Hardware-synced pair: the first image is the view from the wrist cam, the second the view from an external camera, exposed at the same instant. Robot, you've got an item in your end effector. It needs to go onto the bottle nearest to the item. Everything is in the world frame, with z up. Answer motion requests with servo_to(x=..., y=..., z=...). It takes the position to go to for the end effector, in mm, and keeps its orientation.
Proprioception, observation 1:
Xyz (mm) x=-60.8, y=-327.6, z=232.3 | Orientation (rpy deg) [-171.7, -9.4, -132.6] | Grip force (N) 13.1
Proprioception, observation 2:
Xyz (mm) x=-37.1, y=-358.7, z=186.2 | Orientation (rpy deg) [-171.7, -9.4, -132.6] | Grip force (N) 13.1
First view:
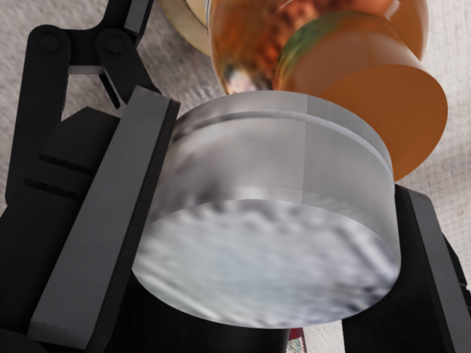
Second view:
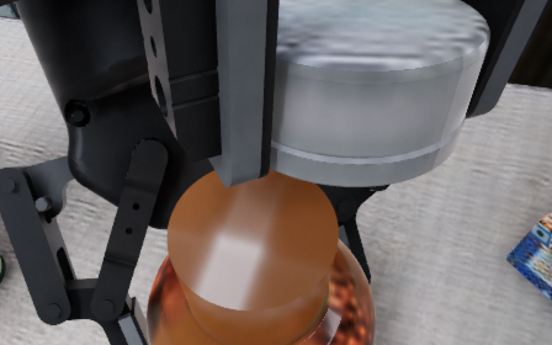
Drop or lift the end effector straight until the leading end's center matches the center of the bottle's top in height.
servo_to(x=-37.1, y=-358.7, z=173.8)

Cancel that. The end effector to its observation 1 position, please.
servo_to(x=-60.8, y=-327.6, z=232.3)
